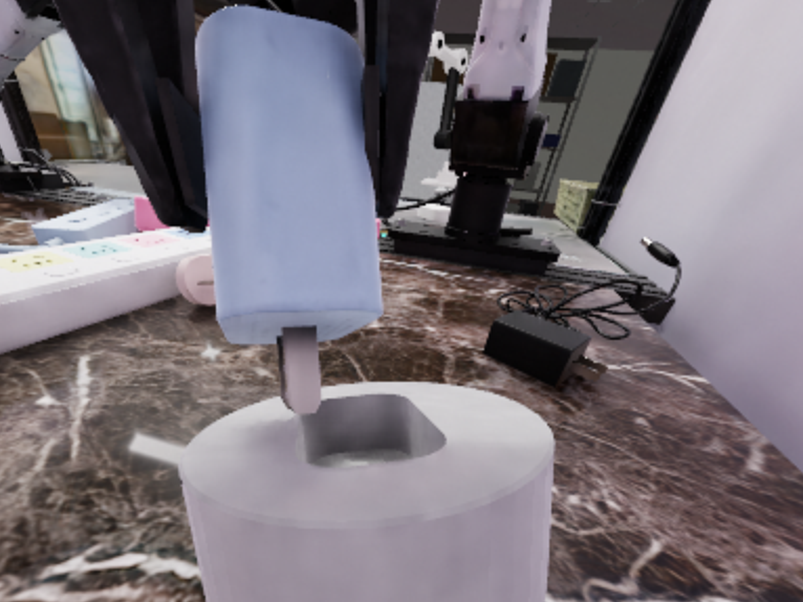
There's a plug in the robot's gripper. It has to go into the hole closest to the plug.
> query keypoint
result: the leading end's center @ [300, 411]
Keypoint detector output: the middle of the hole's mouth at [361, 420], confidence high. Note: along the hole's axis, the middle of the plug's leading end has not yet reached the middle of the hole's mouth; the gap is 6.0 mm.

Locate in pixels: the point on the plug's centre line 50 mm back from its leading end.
[281, 161]

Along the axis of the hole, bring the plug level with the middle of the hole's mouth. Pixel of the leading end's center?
[304, 439]

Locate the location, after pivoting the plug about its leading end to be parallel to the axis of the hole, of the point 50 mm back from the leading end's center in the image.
[267, 129]

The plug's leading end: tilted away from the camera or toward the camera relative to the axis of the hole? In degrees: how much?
Toward, 12.2 degrees

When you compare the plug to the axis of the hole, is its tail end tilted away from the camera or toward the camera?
Away

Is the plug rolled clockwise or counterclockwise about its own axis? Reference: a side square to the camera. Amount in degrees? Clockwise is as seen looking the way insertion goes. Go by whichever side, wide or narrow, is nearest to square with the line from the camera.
Counterclockwise, 7.7 degrees

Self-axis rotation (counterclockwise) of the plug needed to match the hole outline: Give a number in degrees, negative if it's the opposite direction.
-11.3

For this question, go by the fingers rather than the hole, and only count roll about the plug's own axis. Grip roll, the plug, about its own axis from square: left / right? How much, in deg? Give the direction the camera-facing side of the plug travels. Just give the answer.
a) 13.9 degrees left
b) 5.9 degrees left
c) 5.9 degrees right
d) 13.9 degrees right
d

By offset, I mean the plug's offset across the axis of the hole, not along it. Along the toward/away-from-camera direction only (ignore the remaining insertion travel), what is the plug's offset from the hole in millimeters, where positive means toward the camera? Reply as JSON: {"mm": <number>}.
{"mm": 7.7}

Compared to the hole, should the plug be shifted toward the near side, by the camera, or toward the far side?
Toward the far side, 7.7 mm.
